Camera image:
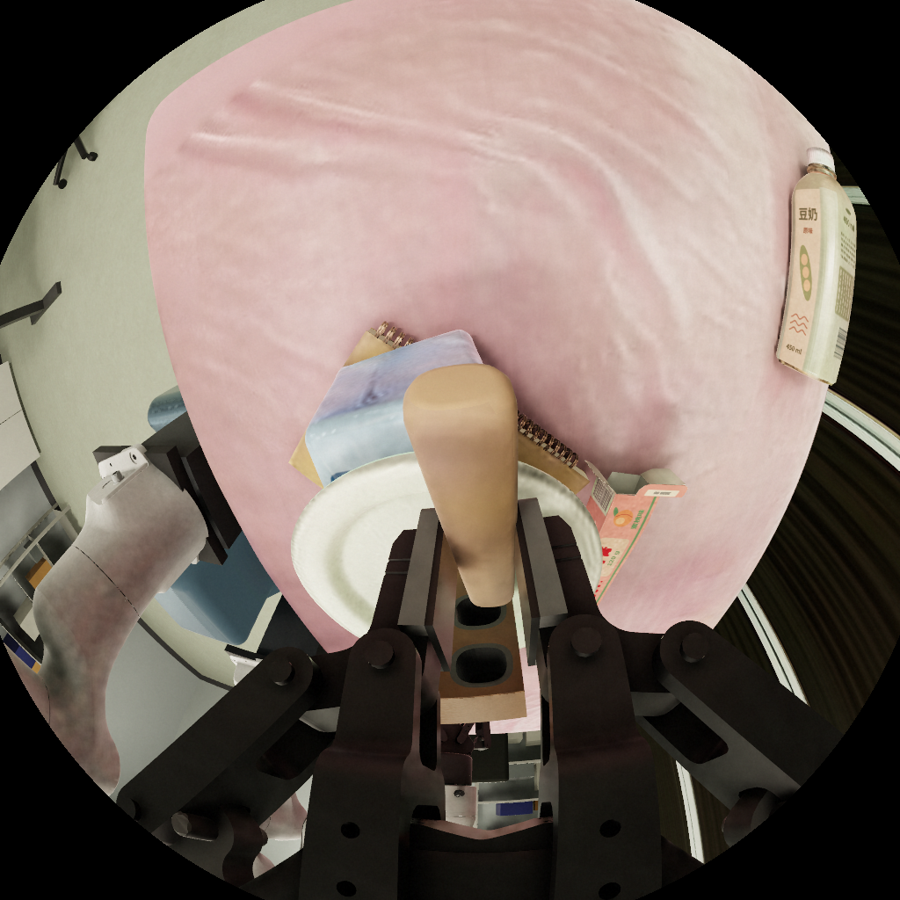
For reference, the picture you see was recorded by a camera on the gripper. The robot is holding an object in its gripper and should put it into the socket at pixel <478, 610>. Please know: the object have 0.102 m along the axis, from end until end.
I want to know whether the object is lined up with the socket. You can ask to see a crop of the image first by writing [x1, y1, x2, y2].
[340, 410, 660, 730]
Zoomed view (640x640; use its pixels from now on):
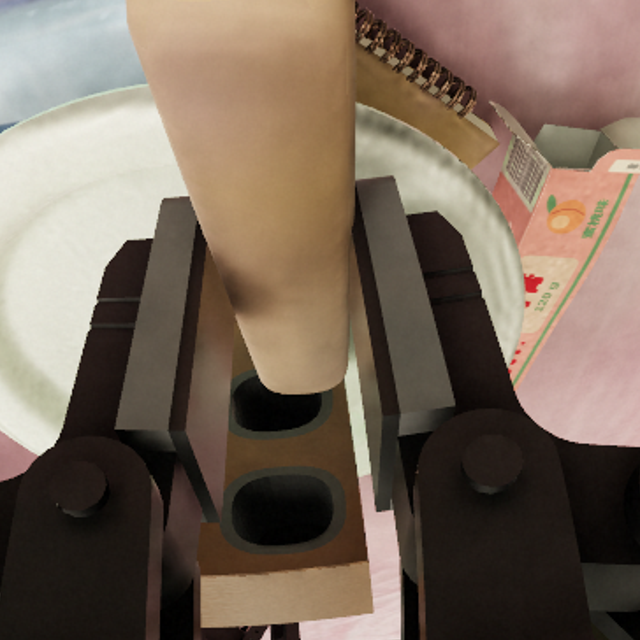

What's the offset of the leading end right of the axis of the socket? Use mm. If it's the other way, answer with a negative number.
+7.5

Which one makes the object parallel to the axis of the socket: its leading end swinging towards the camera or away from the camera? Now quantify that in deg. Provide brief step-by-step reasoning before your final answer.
Leading end at [302, 364]
50 mm back along its center line: [285, 260]
If it were straight, that would be at [261, 171]
The difference has a component of 76.4 px towards the camera
At about 4.48 px/mm, that's 76.4 / 4.48 = 17.1 mm
Its tail end leans asin(17.1 / 50) = 20° that way, so its leading end points away from the camera
So: 20° towards

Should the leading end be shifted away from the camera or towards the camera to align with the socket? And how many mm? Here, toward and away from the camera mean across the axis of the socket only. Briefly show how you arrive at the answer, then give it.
Leading end at [302, 364], socket at [276, 400]
Gap along the axis ≈ 25.6 mm
Pushed straight in, it lands at [316, 426]
Its miss has a component of 34.9 px towards the camera
Scale that way ≈ 3.48 px/mm
Offset = 34.9 / 3.48 = 10.0 mm
So: 10.0 mm away
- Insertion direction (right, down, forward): [0.21, 0.86, 0.47]
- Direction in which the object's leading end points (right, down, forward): [0.15, 0.65, 0.74]
